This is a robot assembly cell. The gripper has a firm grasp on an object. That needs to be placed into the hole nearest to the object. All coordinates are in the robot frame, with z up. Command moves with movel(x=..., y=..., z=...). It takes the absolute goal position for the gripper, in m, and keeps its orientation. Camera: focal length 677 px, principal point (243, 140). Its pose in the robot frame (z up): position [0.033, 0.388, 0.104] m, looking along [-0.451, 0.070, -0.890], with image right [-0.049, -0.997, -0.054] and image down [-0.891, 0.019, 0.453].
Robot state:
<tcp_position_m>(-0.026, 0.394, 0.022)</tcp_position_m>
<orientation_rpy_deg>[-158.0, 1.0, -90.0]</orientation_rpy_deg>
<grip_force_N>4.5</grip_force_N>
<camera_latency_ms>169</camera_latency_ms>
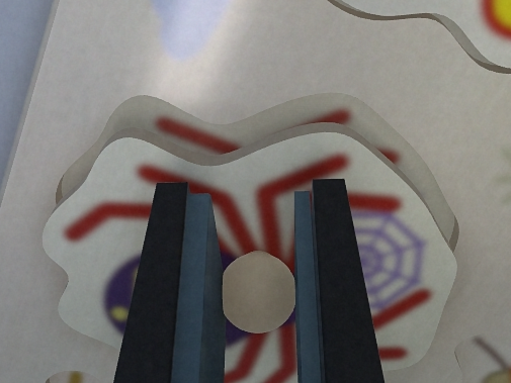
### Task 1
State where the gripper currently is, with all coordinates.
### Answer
(-0.026, 0.394, 0.022)
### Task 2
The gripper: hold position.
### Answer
movel(x=-0.026, y=0.394, z=0.022)
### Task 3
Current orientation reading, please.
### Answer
[-158.0, 1.0, -90.0]
